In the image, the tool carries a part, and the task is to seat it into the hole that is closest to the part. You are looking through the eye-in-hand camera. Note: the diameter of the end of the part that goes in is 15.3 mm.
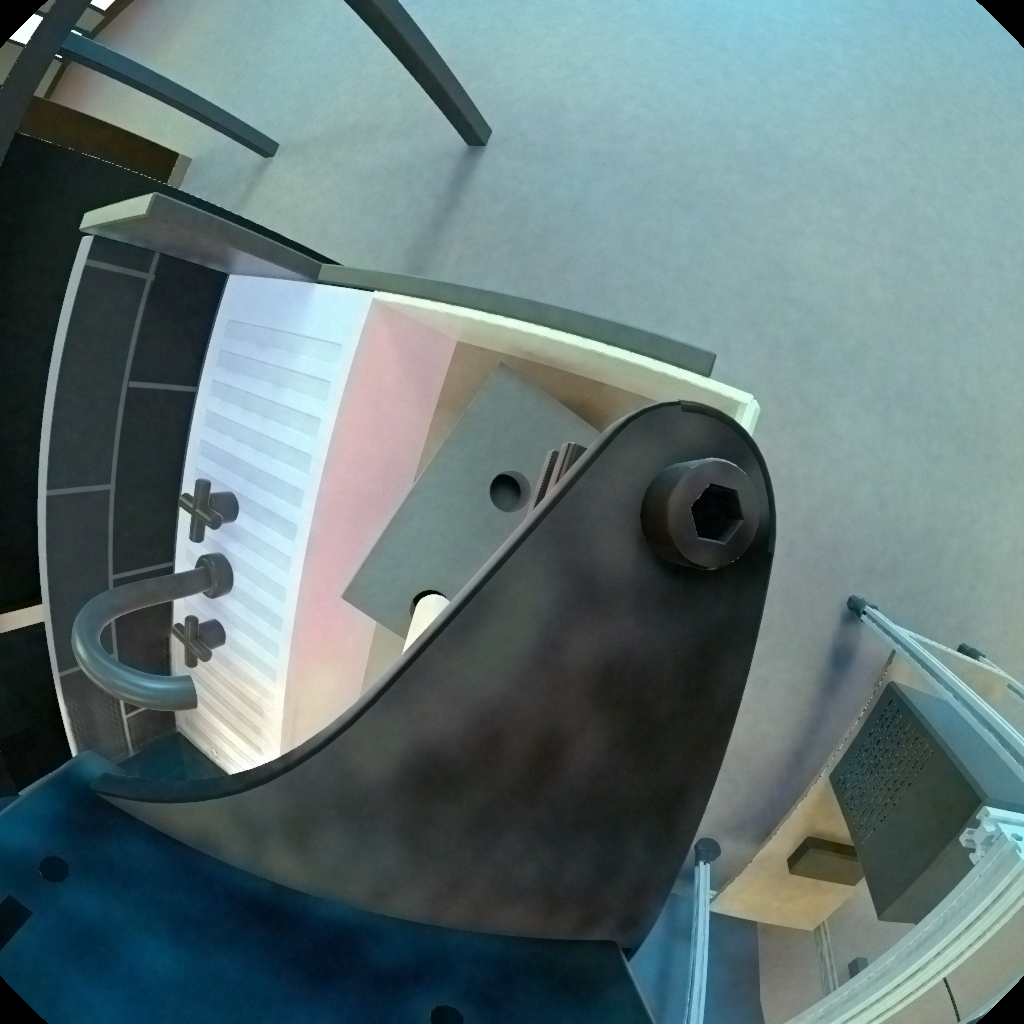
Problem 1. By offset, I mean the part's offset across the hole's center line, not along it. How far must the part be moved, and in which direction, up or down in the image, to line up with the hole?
4.3 mm down
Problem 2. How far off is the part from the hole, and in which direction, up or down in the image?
4.3 mm up
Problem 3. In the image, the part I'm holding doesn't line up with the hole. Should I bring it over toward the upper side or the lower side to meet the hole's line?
lower
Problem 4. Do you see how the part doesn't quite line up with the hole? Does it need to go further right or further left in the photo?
It needs to go further left.
